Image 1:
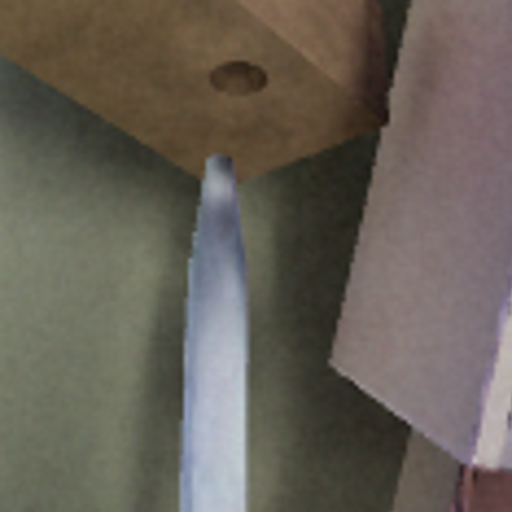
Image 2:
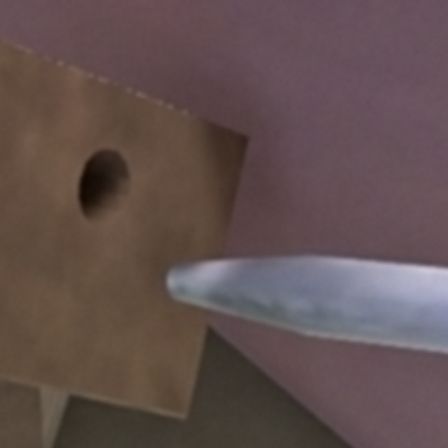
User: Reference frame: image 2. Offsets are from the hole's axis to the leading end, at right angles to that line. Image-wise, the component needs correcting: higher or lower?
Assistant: Higher

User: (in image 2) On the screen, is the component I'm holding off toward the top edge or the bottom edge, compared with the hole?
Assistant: bottom

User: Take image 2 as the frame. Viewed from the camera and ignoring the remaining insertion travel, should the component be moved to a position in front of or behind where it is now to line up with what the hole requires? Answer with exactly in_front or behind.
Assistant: in_front

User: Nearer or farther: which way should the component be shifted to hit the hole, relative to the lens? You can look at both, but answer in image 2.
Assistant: Nearer

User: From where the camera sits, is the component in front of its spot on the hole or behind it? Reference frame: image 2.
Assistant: behind

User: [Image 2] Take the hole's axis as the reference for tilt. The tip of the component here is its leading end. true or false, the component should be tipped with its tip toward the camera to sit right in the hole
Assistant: true

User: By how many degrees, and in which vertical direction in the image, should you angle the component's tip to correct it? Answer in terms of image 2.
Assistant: 4° up

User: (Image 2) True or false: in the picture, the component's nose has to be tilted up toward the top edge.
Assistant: True

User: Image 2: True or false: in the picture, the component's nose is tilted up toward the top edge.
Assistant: False
